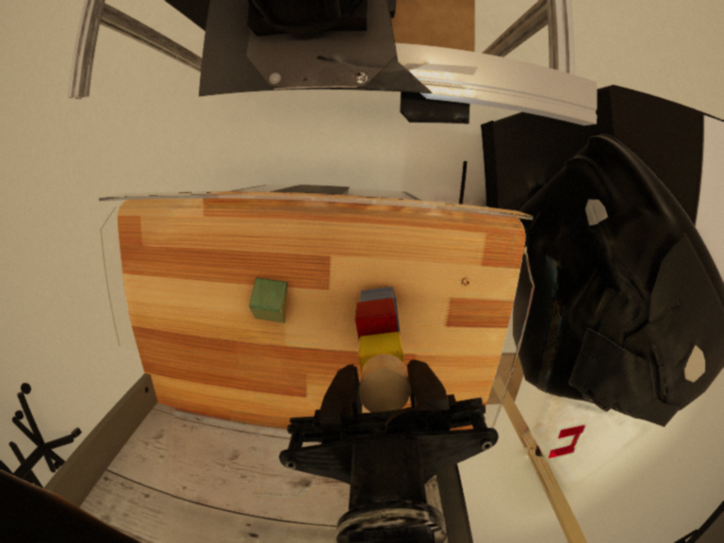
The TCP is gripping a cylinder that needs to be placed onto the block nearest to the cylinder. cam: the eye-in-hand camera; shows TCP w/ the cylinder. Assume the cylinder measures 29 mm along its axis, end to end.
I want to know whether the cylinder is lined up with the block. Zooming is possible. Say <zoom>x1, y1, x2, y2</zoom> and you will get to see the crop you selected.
<zoom>330, 330, 450, 450</zoom>
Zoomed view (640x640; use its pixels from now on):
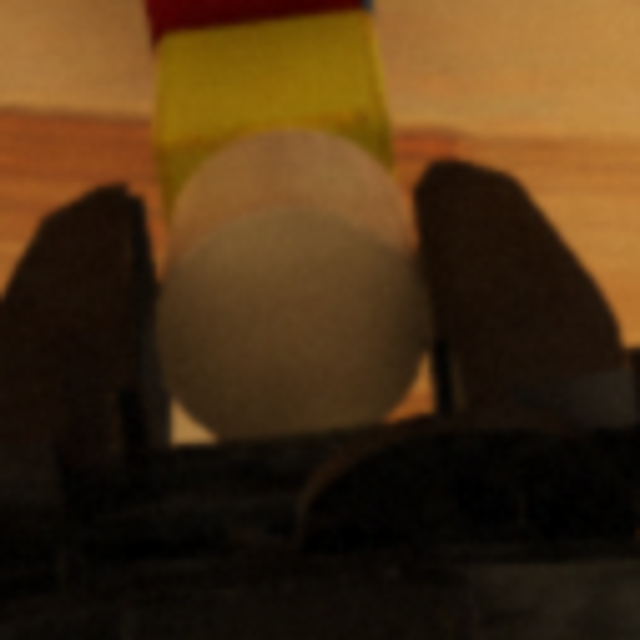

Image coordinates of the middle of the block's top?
[285, 229]

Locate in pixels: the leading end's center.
[290, 241]

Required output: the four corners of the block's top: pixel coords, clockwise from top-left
[152, 146], [388, 113], [411, 304], [189, 334]

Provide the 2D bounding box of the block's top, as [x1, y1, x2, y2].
[152, 113, 411, 334]

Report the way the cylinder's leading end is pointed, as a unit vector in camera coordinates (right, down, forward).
[0.06, -0.06, 1.00]

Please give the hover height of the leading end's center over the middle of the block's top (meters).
0.0069

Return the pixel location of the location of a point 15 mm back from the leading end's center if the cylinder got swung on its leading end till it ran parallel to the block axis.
[296, 314]

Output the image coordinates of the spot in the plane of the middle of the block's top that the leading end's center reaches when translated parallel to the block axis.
[288, 210]

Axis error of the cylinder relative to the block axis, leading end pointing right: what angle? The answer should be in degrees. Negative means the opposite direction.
1.6

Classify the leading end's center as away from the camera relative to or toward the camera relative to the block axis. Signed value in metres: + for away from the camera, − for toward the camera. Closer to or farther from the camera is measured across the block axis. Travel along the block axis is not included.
-0.0028

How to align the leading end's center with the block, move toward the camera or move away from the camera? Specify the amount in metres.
0.0028 m away

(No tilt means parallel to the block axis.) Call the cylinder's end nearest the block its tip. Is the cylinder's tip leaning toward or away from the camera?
It's leaning away from the camera.

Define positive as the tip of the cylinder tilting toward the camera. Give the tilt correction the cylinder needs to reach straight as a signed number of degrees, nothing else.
13.7

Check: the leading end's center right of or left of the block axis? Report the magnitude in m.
0.0005 m right

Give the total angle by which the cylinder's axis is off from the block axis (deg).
13.8
